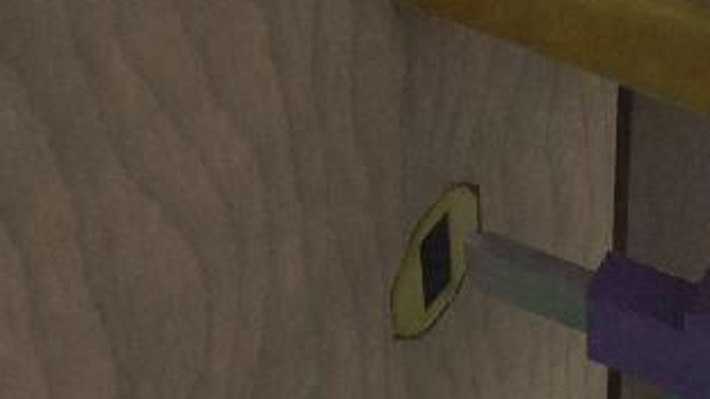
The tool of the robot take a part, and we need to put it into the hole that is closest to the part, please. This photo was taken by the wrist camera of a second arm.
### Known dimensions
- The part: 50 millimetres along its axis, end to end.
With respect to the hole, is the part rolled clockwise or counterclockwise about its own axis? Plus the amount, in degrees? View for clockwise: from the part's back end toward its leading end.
counterclockwise, 12°
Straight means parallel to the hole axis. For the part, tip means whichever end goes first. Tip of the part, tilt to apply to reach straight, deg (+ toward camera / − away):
-5°
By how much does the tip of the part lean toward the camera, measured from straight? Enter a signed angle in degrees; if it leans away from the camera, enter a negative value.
5°
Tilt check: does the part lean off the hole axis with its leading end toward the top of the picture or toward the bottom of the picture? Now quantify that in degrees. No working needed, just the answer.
down, 2°
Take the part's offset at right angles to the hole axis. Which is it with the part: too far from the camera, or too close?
Too close to the camera, 8.1 mm.
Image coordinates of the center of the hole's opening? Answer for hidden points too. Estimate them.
[435, 262]
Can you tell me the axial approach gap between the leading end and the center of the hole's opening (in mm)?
6.1 mm
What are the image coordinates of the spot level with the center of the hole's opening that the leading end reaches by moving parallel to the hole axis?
[418, 233]
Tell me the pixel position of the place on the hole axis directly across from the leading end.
[482, 282]
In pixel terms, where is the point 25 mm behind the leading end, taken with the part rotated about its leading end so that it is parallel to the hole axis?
[675, 346]
